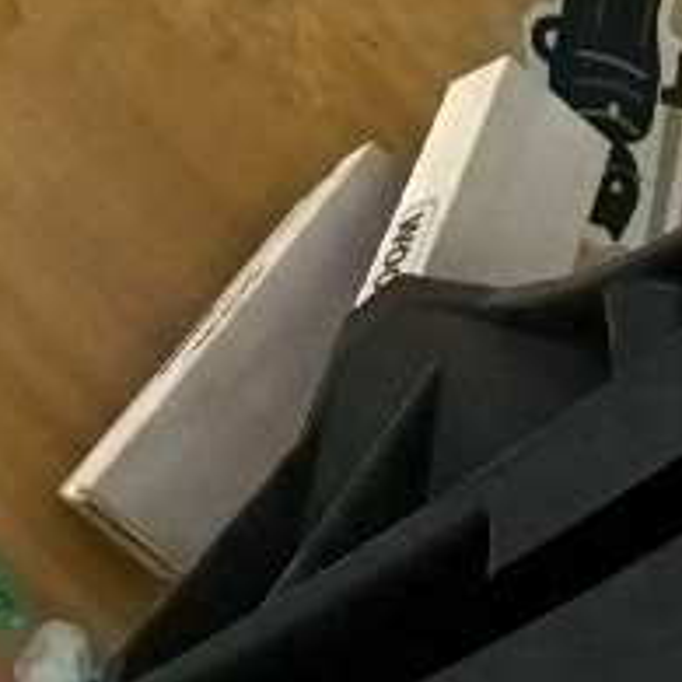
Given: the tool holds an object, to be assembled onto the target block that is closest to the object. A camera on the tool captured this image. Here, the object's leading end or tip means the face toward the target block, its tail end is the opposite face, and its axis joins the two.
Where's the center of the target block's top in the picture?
(293, 355)
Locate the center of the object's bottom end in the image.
(428, 315)
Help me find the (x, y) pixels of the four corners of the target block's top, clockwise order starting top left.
(371, 135), (481, 232), (210, 591), (81, 488)
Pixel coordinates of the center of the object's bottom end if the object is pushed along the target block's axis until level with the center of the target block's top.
(379, 331)
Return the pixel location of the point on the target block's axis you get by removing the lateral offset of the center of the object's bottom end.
(335, 343)
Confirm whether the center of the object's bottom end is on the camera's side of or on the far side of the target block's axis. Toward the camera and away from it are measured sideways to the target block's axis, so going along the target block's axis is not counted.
far side
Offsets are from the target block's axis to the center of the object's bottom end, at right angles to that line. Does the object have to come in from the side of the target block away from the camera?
Yes
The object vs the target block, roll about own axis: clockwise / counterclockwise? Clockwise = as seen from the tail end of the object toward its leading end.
counterclockwise
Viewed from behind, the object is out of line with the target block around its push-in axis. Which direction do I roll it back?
Clockwise
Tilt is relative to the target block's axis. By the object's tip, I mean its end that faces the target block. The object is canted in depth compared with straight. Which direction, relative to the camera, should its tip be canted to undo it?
Away from the camera
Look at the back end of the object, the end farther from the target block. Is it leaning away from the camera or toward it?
Away
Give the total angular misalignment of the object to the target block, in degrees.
16°
